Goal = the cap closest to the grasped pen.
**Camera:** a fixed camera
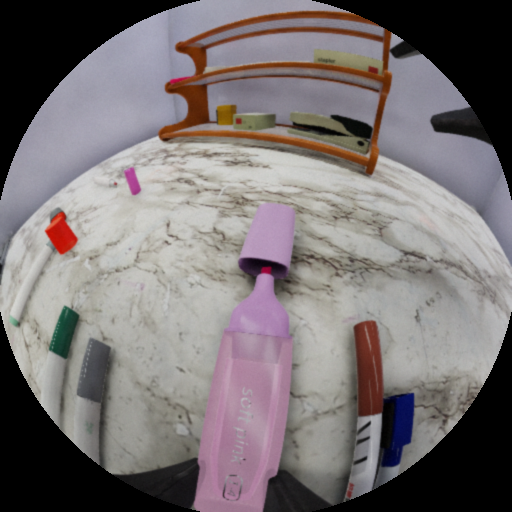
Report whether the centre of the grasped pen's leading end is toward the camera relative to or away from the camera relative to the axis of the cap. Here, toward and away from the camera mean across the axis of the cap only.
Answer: Toward

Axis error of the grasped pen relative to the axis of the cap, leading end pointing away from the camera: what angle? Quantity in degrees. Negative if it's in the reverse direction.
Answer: -1

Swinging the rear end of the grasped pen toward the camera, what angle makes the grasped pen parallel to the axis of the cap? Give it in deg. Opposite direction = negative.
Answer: 1

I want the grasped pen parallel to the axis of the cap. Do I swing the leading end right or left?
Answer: Right
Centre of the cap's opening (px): (263, 268)
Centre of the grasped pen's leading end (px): (266, 266)
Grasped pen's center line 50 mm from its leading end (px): (250, 389)
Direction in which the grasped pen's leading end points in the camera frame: [0.13, -0.79, 0.60]
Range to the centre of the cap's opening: 8.3 cm
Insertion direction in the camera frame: [0.22, -0.76, 0.61]
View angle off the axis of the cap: 56°
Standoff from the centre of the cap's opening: 1 mm
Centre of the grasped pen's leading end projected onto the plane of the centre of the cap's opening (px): (267, 264)
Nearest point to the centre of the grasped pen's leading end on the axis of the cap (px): (262, 270)
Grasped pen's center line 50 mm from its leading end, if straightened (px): (236, 386)
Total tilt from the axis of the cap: 5°
